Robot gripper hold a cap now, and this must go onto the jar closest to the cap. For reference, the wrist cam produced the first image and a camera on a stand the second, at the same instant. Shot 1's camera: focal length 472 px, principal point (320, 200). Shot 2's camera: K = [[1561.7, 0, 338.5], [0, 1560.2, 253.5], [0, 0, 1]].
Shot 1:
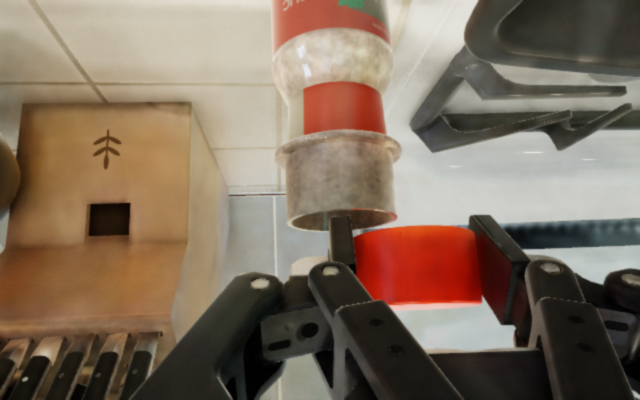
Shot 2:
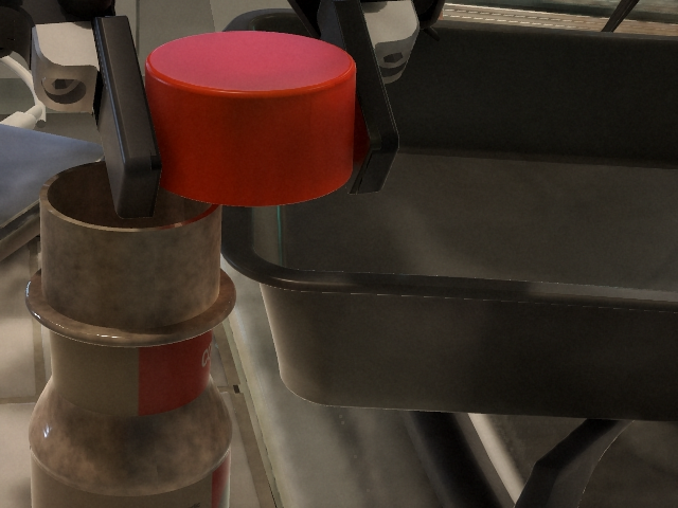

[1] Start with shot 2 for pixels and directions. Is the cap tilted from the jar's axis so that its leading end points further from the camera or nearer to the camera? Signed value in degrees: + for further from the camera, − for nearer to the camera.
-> -1
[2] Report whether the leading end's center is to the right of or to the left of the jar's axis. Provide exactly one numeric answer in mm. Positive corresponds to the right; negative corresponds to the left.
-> 24.4
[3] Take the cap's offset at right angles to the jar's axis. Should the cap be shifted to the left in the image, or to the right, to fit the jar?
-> It should be shifted to the left.
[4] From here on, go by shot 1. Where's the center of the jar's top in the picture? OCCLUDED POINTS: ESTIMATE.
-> (342, 221)
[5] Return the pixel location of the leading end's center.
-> (410, 238)
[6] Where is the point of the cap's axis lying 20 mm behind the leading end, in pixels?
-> (415, 296)
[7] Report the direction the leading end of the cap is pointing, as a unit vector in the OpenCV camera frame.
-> [-0.03, -0.96, 0.27]
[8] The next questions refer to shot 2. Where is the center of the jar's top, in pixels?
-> (131, 193)
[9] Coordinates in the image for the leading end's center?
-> (250, 168)
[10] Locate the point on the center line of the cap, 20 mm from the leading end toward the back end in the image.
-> (250, 75)
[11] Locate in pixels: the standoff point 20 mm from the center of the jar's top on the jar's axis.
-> (131, 102)
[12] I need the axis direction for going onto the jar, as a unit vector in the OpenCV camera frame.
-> [-0.06, 0.90, 0.43]
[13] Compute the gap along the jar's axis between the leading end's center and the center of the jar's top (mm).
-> 6.1 mm
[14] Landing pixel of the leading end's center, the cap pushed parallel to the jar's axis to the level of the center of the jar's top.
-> (249, 195)
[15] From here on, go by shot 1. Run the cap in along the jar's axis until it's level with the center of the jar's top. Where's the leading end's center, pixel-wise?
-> (409, 221)
